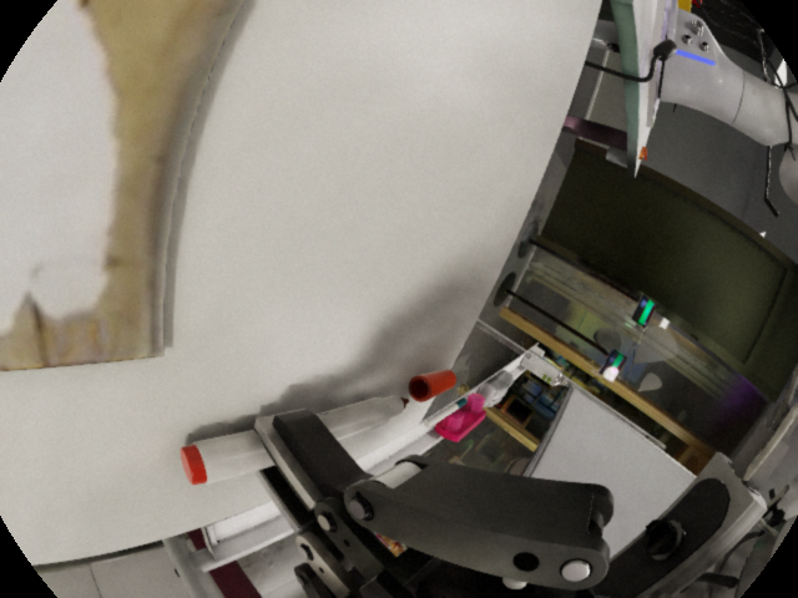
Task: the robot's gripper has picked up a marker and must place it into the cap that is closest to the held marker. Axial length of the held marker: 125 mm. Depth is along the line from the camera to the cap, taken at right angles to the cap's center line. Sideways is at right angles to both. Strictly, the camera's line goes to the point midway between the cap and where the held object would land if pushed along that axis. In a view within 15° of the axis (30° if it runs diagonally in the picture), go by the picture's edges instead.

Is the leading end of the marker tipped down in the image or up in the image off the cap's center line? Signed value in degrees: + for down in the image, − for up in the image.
-1

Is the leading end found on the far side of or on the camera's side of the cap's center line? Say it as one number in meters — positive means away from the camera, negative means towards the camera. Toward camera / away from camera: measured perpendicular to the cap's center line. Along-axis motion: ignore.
0.004

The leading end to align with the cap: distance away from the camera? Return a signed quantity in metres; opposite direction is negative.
-0.004
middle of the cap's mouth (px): (419, 389)
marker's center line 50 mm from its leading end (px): (346, 422)
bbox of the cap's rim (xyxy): [411, 379, 428, 398]
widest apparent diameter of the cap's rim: 20 px
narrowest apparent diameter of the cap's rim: 17 px
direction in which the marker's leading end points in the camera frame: [0.59, 0.04, 0.80]
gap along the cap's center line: 0.008 m
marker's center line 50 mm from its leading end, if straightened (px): (347, 421)
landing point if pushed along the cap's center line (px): (416, 397)
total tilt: 1°
